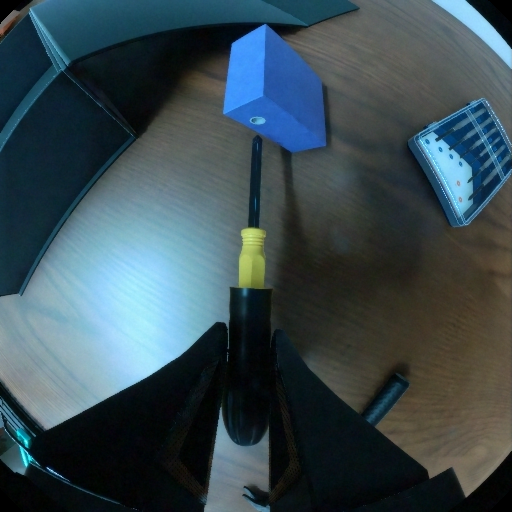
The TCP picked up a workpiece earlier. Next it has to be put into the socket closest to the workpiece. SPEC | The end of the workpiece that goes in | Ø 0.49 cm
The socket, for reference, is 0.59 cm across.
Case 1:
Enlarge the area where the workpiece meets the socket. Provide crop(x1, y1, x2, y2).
crop(210, 100, 320, 210)
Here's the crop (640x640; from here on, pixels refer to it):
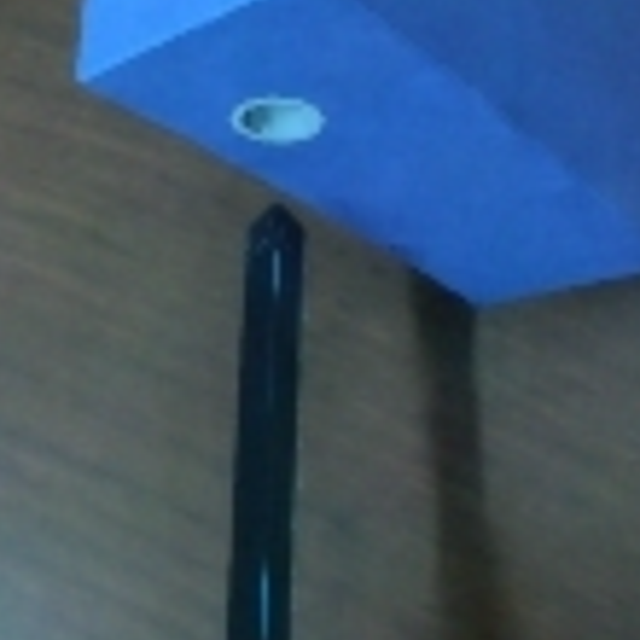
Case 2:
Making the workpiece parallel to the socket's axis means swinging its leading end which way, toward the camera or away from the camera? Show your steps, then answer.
If it were straight, the workpiece would be seen about 63° from end-on
It's seen about 55° from end-on
Its tail end leans 63 - 55 = 8° toward the camera, so its leading end points away from the camera
So: toward
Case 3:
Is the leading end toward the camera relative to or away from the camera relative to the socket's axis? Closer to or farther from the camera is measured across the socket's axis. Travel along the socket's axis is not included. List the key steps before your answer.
Leading end at (277, 206), socket at (277, 120)
Gap along the axis ≈ 4.9 mm
Pushed straight in, it lands at (279, 156)
Its miss has a component of 35.6 px away from the camera
Scale that way ≈ 5.83 px/mm
Offset = 35.6 / 5.83 = 6.1 mm
So: away
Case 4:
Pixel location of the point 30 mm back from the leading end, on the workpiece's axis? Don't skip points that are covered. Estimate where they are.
(263, 535)
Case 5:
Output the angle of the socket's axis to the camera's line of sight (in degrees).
59 deg
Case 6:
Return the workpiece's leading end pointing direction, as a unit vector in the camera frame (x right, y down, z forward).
[0.04, -0.99, 0.10]
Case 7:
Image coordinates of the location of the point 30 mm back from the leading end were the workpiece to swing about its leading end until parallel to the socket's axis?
(263, 551)
